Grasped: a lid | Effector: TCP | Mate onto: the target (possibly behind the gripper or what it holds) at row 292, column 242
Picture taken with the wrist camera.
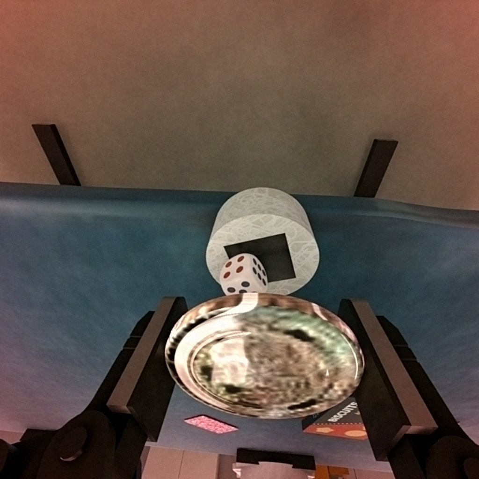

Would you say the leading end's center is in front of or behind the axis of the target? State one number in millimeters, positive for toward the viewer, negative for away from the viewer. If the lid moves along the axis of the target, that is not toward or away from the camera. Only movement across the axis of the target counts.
5.2
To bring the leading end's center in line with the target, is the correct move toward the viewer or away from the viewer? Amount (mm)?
5.2 mm away
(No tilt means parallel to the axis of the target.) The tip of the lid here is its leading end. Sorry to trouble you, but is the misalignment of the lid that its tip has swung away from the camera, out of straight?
Yes
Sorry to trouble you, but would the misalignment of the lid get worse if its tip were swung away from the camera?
Yes
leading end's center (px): (260, 362)
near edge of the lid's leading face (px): (266, 292)
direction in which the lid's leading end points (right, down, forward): [0.08, -0.50, 0.86]
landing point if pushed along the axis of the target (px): (259, 285)
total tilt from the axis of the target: 6°
